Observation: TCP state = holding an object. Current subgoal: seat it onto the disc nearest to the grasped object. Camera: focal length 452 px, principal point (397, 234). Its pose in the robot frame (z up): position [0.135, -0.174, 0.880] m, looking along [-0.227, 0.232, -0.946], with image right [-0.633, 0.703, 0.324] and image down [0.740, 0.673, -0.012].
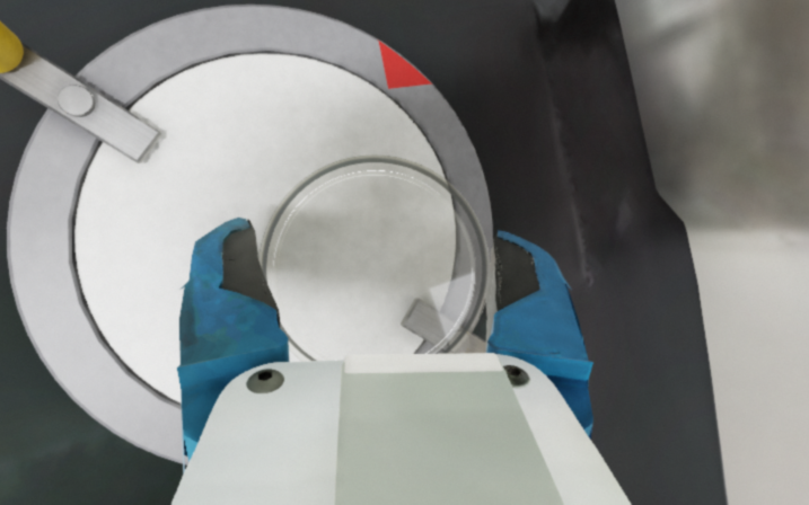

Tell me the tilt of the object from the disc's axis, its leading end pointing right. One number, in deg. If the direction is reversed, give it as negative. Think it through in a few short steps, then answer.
Leading end at (375, 267)
10 mm back along its center line: (375, 265)
If it were straight, that would be at (382, 269)
The difference has a component of 6.2 px left
At about 2.31 px/mm, that's 6.2 / 2.31 = 2.7 mm
Its back end leans asin(2.7 / 10) = 16° that way, so its leading end points right
Answer: 16
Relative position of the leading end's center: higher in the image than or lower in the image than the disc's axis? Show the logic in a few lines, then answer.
Leading end at (375, 267), disc at (290, 237)
Gap along the axis ≈ 24.2 mm
Pushed straight on, it lands at (361, 264)
Its miss has a component of 28.4 px down in the image
Scale that way ≈ 2.11 px/mm
Offset = 28.4 / 2.11 = 13.5 mm
Answer: lower
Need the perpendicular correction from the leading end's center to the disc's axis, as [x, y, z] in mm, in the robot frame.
[12.7, -34.2, 0.0]
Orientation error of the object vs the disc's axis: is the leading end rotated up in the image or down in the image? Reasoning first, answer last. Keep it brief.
Leading end at (375, 267)
10 mm back along its center line: (375, 265)
If it were straight, that would be at (382, 269)
The difference has a component of 4.1 px up in the image
At about 2.41 px/mm, that's 4.1 / 2.41 = 1.7 mm
Its back end leans asin(1.7 / 10) = 10° that way, so its leading end points down in the image
Answer: down
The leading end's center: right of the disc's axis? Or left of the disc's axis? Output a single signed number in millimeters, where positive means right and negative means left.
33.9
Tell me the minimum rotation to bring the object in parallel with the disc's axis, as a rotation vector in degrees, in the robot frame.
[-18, -3, 0]
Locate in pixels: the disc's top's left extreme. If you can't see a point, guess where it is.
(73, 236)
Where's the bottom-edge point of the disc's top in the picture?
(289, 422)
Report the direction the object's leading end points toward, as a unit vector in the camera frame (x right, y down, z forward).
[-0.06, 0.18, 0.98]
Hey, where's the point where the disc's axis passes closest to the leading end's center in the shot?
(296, 236)
